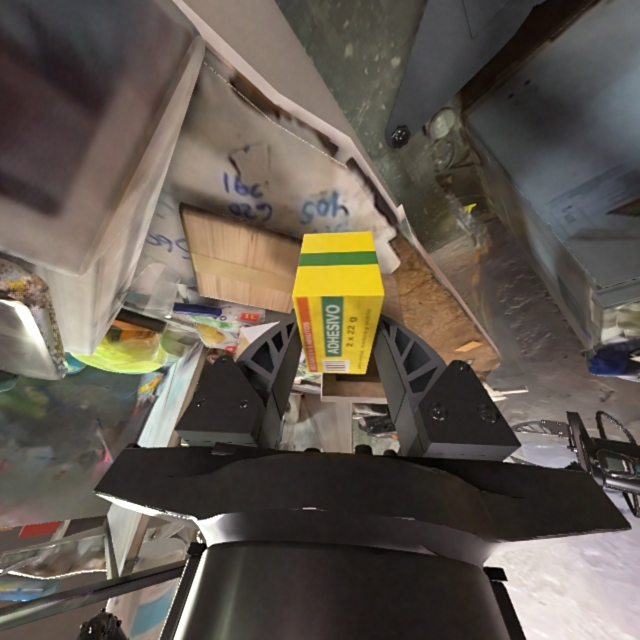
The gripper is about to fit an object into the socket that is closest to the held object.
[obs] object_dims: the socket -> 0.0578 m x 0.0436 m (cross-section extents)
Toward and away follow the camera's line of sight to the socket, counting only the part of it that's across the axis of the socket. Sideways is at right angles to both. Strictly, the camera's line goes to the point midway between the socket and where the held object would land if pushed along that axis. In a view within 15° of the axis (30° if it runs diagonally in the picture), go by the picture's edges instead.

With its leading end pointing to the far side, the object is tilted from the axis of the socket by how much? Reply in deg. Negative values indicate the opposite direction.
-6
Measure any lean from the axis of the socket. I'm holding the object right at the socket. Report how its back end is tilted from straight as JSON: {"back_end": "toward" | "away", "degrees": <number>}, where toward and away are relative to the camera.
{"back_end": "away", "degrees": 6}
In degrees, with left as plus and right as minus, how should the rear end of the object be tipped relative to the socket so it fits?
-9°
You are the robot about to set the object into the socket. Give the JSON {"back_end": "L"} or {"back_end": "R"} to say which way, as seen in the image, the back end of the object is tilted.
{"back_end": "L"}
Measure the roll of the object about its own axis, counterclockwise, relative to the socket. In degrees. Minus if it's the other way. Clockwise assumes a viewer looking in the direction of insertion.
-1
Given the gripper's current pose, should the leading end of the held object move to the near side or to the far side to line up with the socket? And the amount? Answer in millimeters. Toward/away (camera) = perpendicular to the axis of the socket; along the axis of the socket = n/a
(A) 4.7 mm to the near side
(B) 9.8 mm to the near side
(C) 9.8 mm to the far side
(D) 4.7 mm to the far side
C
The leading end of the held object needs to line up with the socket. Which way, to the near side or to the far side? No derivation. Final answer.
far side
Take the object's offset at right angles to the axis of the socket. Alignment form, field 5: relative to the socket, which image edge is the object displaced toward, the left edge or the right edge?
Left edge
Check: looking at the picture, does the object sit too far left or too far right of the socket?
Too far left
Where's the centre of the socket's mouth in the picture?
(360, 348)
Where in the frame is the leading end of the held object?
(336, 341)
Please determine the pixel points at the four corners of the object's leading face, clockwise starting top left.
(313, 315), (360, 315), (365, 374), (308, 373)
